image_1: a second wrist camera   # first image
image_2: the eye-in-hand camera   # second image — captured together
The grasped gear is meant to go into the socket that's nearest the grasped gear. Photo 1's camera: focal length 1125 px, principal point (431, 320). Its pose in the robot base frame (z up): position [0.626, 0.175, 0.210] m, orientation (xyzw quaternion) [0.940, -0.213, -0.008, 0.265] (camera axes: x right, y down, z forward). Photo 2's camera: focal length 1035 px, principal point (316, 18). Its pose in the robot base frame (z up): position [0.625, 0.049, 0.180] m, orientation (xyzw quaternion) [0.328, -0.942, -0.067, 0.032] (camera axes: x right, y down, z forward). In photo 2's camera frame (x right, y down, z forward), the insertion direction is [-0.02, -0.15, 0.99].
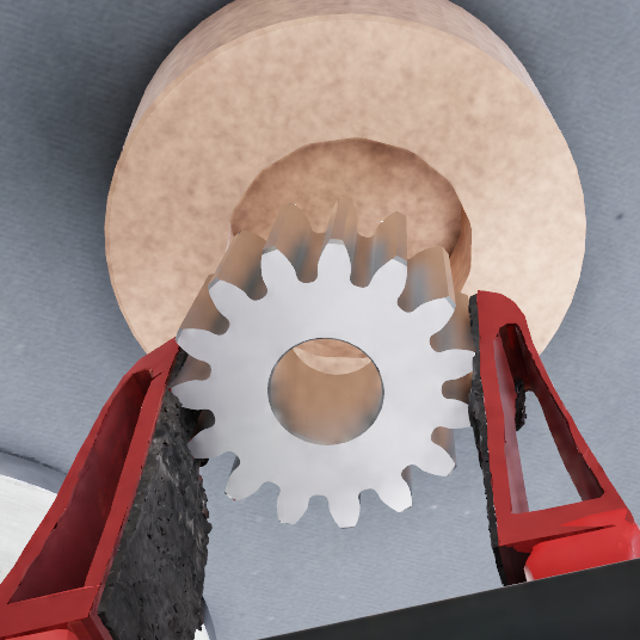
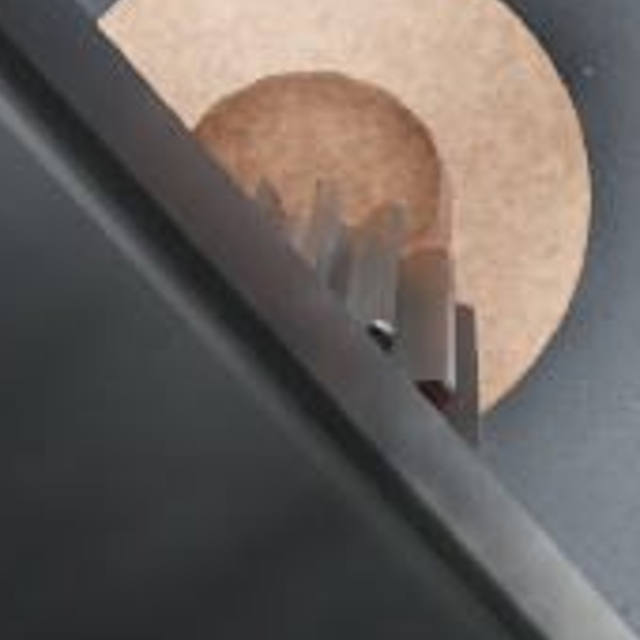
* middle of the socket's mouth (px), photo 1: (350, 254)
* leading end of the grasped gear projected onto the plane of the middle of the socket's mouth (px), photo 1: (331, 241)

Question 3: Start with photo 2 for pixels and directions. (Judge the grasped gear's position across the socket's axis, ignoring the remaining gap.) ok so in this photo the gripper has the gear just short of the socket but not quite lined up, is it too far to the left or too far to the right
too far to the left

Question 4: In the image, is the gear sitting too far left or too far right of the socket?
Left
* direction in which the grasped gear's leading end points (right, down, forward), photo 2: [0.12, -0.29, 0.95]

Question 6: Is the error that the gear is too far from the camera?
Yes

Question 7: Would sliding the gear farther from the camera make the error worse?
Yes
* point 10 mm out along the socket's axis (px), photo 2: (310, 235)
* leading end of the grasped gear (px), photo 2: (304, 327)

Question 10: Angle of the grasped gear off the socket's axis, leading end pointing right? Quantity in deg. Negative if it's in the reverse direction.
8

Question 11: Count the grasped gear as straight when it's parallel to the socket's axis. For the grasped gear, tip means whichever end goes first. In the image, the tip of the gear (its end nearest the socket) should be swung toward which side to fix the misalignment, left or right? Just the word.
left
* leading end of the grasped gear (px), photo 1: (336, 328)
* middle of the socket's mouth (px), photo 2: (309, 212)

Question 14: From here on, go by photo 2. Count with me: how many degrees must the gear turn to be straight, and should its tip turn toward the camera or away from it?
9 degrees, away from the camera.

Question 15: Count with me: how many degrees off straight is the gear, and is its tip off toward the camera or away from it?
9 degrees, toward the camera.
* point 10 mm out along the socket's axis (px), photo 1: (352, 280)
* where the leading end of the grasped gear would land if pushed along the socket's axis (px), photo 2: (303, 238)

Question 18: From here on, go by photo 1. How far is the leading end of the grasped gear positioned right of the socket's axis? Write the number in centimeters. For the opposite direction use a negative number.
-0.32

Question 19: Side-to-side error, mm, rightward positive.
-3.2 mm
